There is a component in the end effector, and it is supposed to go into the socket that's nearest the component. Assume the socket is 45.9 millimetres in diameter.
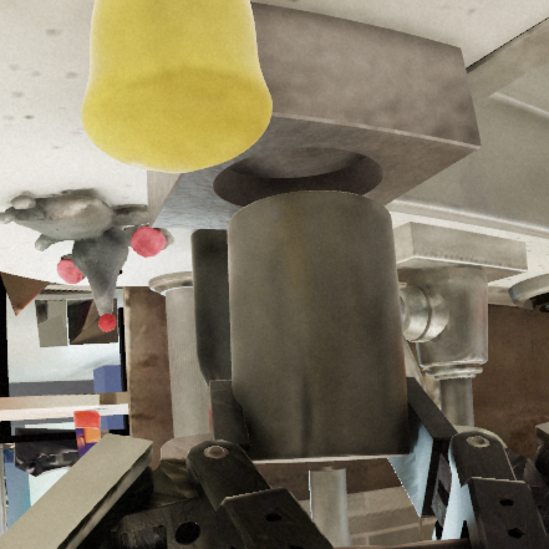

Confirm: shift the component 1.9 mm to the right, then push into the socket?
No. That move goes the wrong way. Tilt the component's tail end 5 degrees away from the viewer, pivoting on its leading end. Move the component 1.9 mm to the left. Then push it straight in.

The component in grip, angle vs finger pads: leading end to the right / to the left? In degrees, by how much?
0 degrees
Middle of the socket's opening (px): [298, 182]
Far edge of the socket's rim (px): [301, 209]
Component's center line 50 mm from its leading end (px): [321, 412]
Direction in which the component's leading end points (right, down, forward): [-0.04, -0.99, 0.10]
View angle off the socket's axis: 69 degrees
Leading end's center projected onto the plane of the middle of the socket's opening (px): [305, 181]
